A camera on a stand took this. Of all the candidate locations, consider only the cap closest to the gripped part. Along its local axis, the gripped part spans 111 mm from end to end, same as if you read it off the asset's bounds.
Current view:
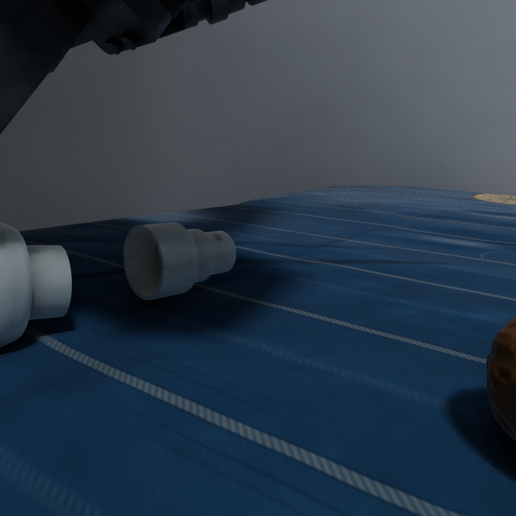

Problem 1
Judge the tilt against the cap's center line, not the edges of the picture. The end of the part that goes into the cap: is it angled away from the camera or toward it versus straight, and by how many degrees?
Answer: Toward the camera, 4°
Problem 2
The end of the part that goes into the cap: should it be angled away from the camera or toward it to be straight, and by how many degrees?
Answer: Away from the camera, 4°
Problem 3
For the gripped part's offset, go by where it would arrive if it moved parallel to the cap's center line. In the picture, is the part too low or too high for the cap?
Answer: It's too low in the picture.
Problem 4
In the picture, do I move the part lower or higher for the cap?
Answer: Move it higher in the picture.
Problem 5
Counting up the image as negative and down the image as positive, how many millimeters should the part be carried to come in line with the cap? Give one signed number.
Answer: -1.8 mm
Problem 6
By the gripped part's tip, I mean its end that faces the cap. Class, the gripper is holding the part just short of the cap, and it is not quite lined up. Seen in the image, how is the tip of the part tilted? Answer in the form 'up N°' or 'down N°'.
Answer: down 6°
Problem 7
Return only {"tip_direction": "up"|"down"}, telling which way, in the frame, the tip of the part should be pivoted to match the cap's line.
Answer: {"tip_direction": "up"}
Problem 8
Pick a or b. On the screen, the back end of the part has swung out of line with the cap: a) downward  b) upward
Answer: b
